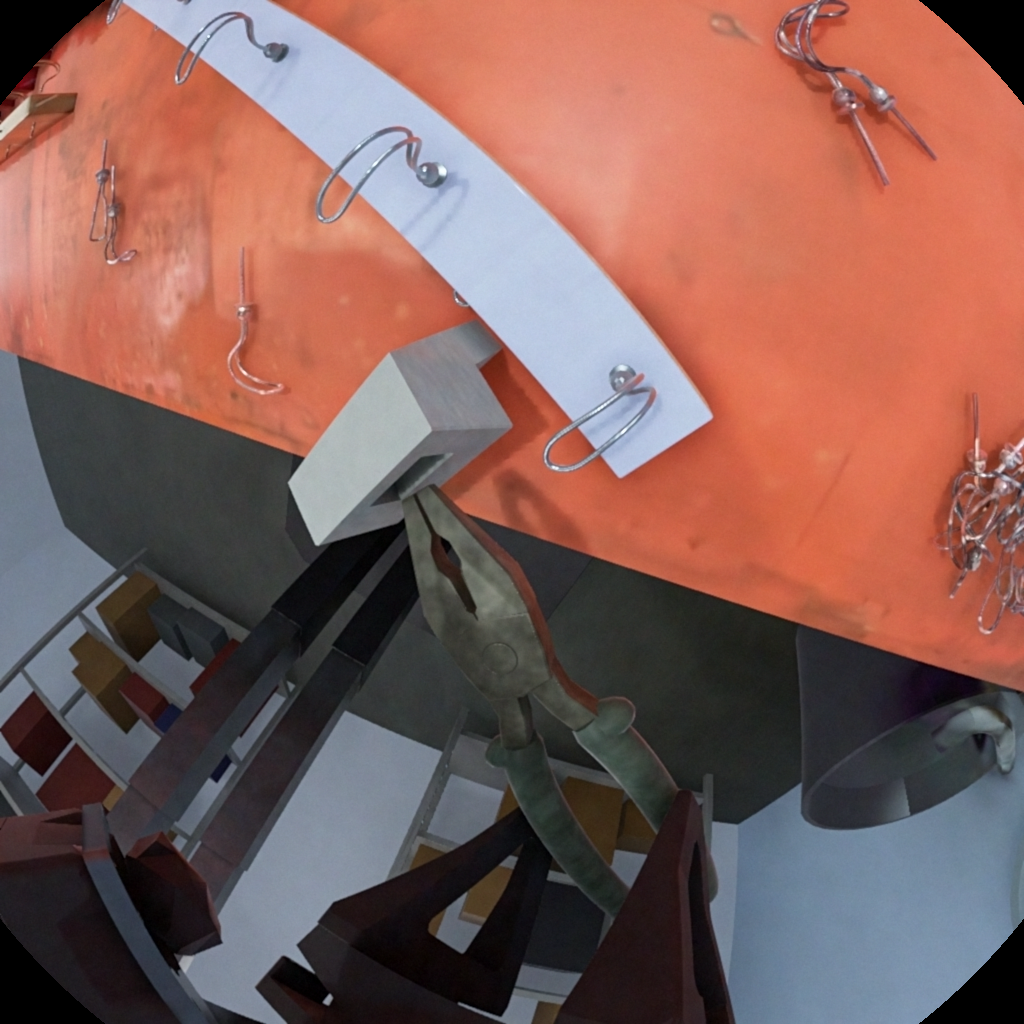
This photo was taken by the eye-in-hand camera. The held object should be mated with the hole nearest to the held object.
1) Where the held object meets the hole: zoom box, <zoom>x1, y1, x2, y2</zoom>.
<zoom>290, 370, 690, 770</zoom>
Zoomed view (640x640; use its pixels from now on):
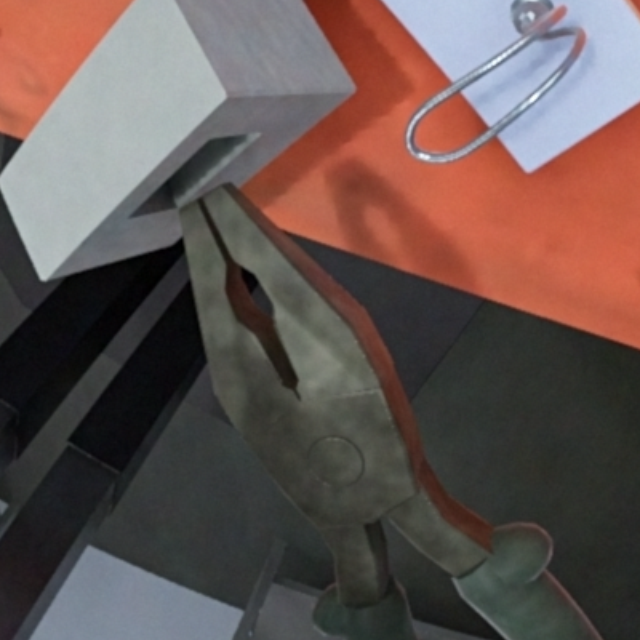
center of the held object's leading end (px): (204, 195)
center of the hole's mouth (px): (192, 176)
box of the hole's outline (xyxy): [125, 132, 263, 219]
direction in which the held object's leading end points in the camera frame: [-0.47, -0.88, -0.05]
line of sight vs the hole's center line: 73 deg
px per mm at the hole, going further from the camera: 1.9
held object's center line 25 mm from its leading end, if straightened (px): (286, 342)
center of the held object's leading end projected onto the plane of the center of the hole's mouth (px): (194, 175)
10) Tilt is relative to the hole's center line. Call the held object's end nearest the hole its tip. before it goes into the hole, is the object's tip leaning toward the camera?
yes
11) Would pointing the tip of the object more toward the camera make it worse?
Yes
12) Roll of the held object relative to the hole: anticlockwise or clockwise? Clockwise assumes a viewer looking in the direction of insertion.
clockwise
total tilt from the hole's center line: 10 deg
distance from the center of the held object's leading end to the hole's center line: 0.3 mm
